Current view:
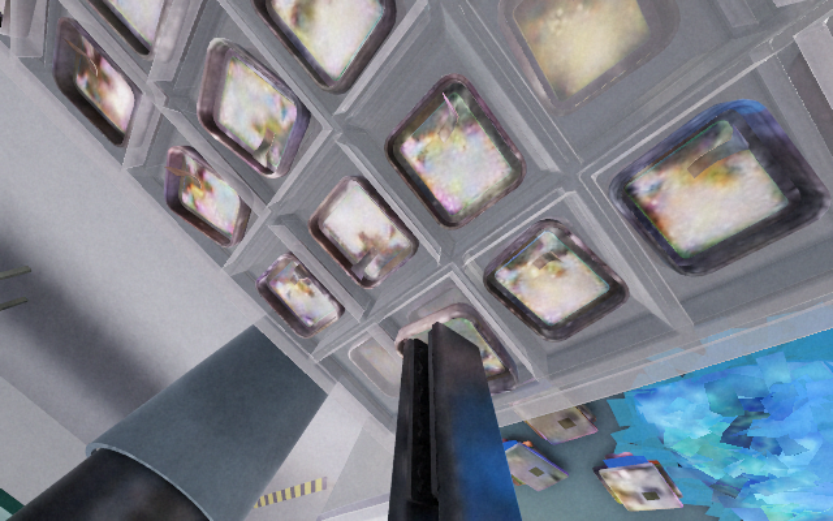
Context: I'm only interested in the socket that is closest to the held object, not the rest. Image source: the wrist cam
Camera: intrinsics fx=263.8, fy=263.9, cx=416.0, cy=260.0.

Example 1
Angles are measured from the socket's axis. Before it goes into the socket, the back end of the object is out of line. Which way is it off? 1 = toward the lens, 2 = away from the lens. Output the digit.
2

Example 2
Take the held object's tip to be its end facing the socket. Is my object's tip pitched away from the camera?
No.

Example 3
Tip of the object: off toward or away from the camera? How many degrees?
Toward, 5°

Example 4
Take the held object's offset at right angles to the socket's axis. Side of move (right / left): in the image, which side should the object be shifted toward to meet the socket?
Left

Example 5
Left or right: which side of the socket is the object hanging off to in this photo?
right

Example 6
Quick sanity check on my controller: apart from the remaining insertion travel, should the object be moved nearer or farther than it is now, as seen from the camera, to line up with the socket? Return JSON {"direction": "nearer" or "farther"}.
{"direction": "farther"}

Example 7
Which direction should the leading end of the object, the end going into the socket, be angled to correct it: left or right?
right

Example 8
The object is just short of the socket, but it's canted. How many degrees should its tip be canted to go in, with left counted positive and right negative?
-5°

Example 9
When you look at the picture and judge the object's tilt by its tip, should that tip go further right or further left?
The tip should go further right.

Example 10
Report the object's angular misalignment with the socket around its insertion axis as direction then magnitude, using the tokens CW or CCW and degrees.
CW 7

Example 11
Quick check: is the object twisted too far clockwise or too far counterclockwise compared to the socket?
clockwise

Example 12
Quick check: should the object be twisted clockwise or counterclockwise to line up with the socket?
counterclockwise
